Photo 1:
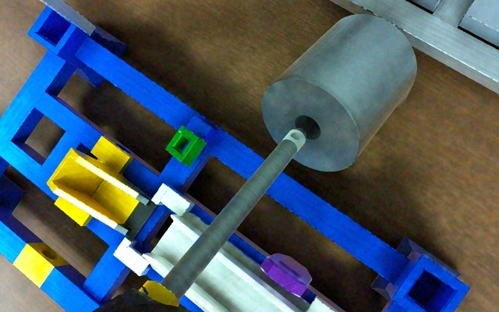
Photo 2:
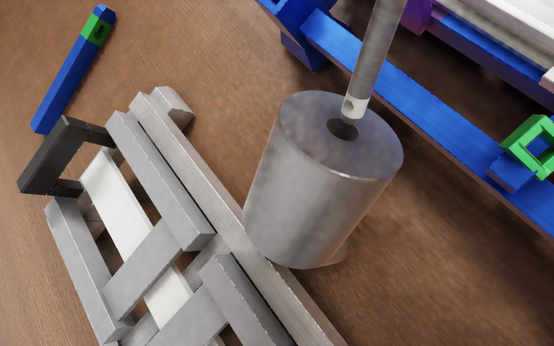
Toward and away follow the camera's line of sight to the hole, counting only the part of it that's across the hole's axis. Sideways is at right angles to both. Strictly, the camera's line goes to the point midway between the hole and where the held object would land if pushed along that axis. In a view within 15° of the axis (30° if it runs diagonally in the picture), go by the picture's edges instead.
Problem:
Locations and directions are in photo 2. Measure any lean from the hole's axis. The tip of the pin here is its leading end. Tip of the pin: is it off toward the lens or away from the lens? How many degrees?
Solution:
Away from the lens, 6°
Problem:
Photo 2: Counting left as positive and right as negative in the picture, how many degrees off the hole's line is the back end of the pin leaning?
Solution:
8°
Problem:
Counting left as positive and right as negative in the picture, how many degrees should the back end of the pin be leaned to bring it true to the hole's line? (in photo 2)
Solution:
-8°
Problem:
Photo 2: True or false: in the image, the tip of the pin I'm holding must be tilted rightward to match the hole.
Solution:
False
